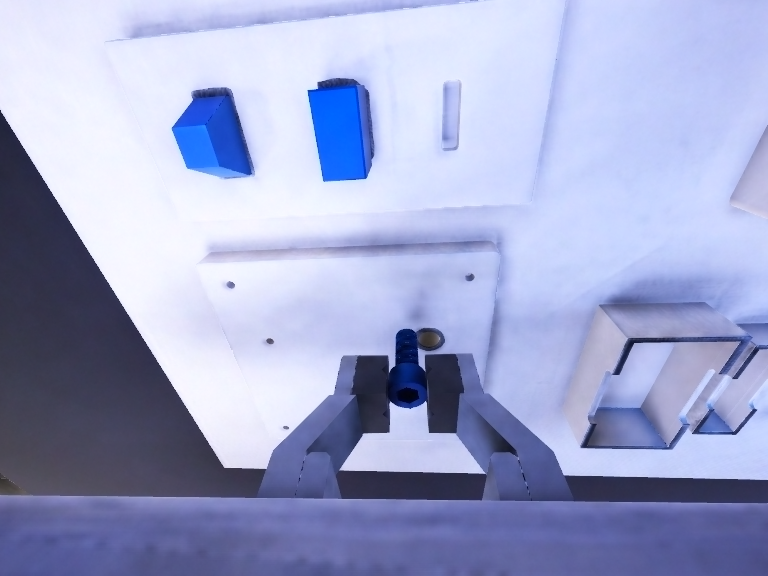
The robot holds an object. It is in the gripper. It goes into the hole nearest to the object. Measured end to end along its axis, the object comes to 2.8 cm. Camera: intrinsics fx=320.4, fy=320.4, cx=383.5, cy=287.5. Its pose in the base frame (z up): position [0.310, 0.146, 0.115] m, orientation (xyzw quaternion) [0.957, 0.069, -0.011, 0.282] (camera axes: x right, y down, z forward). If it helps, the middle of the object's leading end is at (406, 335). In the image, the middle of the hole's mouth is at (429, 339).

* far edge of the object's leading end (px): (406, 344)
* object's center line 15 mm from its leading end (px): (407, 364)
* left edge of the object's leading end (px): (395, 336)
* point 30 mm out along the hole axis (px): (434, 400)
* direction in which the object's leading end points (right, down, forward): [0.04, -0.53, 0.85]
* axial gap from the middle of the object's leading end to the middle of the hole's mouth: 7.1 mm
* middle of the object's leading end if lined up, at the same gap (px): (430, 352)
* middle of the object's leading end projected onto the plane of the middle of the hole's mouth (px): (406, 324)
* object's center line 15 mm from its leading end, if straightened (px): (406, 365)

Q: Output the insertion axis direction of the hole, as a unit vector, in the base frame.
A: [0.00, 0.00, -1.00]

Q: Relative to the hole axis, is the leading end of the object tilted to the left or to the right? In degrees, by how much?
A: left, 1°

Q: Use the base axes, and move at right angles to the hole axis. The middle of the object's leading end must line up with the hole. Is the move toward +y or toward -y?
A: -y

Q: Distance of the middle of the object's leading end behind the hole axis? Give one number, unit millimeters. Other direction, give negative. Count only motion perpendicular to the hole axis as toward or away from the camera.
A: -8.7

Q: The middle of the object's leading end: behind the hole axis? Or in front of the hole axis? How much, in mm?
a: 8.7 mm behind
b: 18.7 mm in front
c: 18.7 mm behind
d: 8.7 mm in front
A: d

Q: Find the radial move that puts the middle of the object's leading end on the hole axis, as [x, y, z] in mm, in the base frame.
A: [10.6, -6.6, 0.0]

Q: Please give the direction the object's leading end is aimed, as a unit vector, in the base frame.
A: [-0.02, -0.02, -1.00]
